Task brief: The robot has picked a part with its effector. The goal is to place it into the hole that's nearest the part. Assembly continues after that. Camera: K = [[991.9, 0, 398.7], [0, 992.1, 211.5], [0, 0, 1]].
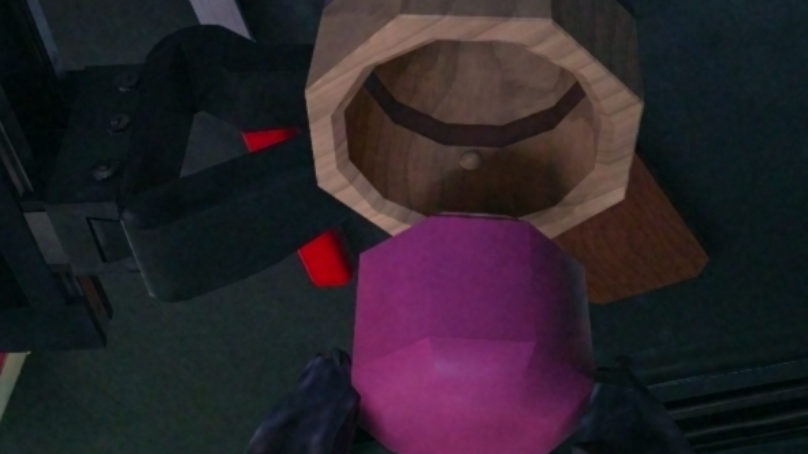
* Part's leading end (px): (467, 257)
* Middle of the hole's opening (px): (471, 146)
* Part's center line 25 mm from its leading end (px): (469, 438)
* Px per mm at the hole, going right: 7.7
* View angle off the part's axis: 54 degrees
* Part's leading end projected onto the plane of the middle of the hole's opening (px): (471, 184)
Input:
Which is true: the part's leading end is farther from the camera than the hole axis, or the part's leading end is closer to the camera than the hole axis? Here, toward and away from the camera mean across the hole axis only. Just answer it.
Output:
Farther
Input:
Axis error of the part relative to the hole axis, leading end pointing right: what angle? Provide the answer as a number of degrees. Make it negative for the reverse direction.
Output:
-3
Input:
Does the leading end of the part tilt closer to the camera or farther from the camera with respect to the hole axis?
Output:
Closer
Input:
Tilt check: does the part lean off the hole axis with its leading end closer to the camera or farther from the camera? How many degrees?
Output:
Closer, 2 degrees
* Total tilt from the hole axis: 4 degrees
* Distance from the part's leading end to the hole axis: 7.3 mm
